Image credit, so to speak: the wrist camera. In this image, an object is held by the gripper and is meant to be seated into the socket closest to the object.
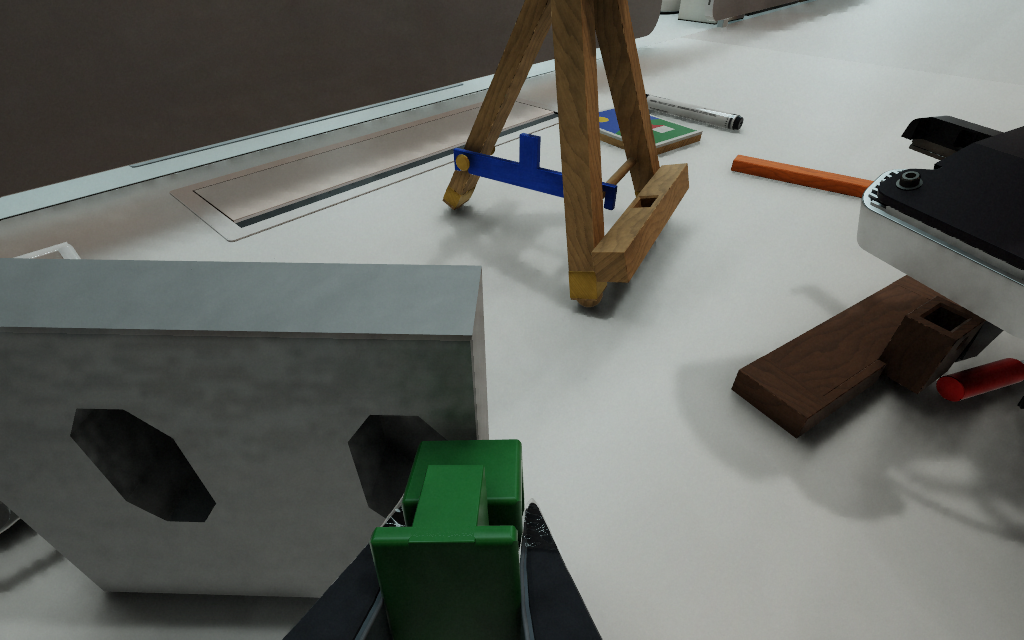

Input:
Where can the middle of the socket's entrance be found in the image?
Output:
(407, 478)

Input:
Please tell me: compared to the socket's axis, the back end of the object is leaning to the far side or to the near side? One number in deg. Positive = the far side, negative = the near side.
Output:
-13.0

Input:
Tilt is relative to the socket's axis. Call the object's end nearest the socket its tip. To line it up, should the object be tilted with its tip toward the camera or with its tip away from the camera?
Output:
Tilt it 13.0° with its tip toward the camera.

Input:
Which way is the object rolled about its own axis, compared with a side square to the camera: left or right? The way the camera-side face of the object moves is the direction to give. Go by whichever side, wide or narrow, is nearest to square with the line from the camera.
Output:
left

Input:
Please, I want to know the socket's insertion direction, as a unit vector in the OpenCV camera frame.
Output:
[0.03, -0.62, 0.78]

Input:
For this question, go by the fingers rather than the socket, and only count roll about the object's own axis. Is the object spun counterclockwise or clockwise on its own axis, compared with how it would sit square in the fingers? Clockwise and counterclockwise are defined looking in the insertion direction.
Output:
counterclockwise

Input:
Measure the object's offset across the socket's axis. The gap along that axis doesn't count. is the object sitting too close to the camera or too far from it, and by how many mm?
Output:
too close to the camera, 8.4 mm

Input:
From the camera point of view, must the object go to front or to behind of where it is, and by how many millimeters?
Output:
To behind, 8.4 mm

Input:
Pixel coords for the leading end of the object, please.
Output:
(475, 486)

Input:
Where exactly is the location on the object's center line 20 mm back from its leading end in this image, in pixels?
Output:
(465, 563)

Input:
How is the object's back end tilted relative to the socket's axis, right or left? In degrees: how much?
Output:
2.5° left

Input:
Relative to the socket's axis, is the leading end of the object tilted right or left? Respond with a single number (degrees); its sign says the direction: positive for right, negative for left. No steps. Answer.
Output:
2.5

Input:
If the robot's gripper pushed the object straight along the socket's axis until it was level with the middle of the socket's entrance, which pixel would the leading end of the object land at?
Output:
(476, 466)
